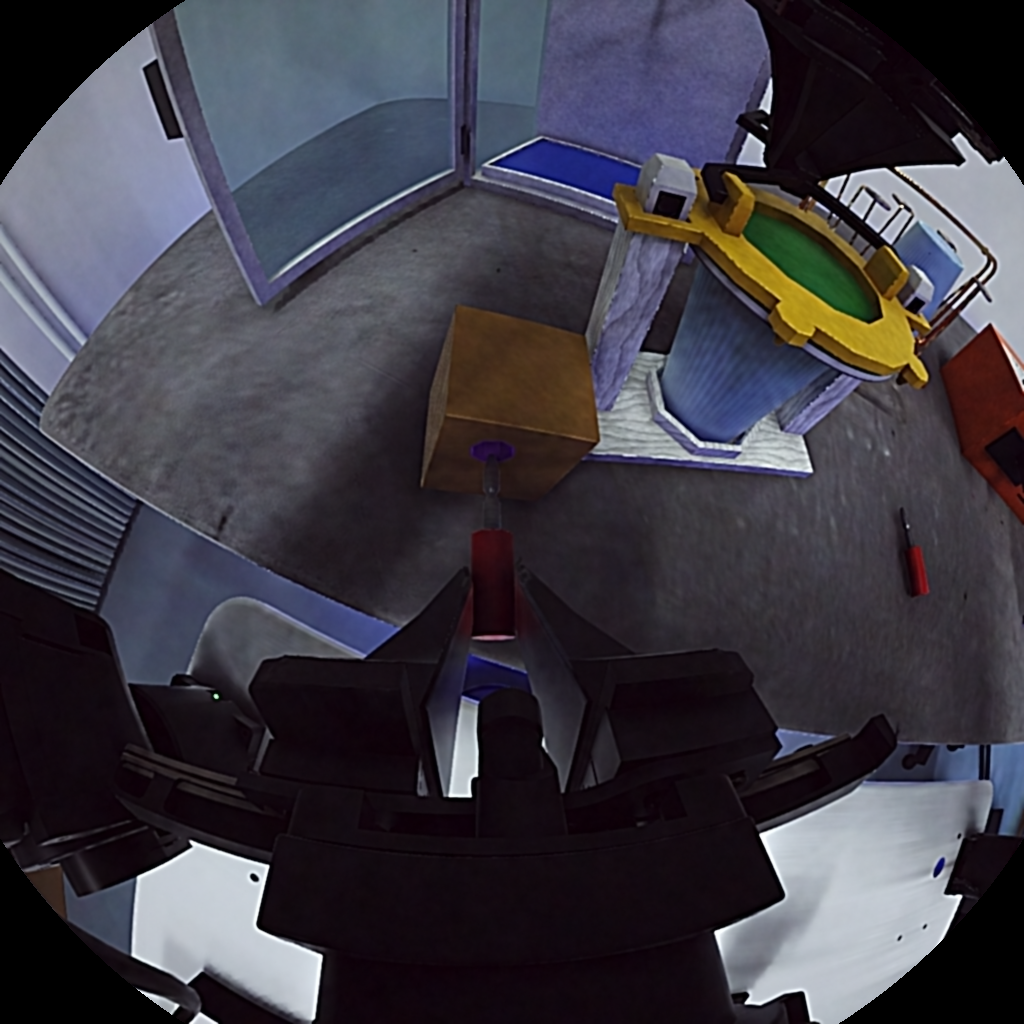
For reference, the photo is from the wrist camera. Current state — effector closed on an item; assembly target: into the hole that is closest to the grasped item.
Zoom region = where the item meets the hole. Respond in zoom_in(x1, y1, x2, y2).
zoom_in(360, 400, 550, 590)
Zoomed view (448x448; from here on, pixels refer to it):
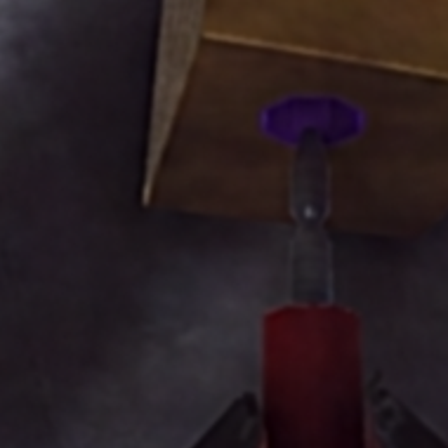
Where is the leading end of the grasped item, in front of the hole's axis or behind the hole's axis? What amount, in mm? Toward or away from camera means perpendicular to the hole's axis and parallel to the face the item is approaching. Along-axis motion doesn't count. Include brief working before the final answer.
Leading end at (309, 129), hole at (312, 122)
Gap along the axis ≈ 2.4 mm
Pushed straight in, it lands at (310, 116)
Its miss has a component of 5.4 px toward the viewer
Scale that way ≈ 3.01 px/mm
Offset = 5.4 / 3.01 = 1.8 mm
Answer: 1.8 mm in front
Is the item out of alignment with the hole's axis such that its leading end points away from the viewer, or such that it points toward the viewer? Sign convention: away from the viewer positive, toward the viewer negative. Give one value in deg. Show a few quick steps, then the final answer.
Leading end at (309, 129)
50 mm back along its center line: (312, 440)
If it were straight, that would be at (307, 443)
The difference has a component of 2.8 px toward the viewer
At about 1.27 px/mm, that's 2.8 / 1.27 = 2.2 mm
Its rear end leans asin(2.2 / 50) = 3° that way, so its leading end points away from the viewer
Answer: 3
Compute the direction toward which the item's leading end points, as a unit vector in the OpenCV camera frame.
[-0.03, -0.92, 0.39]
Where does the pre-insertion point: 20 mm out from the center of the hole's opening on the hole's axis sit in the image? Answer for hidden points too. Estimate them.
(311, 236)
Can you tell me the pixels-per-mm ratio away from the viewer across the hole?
3.0
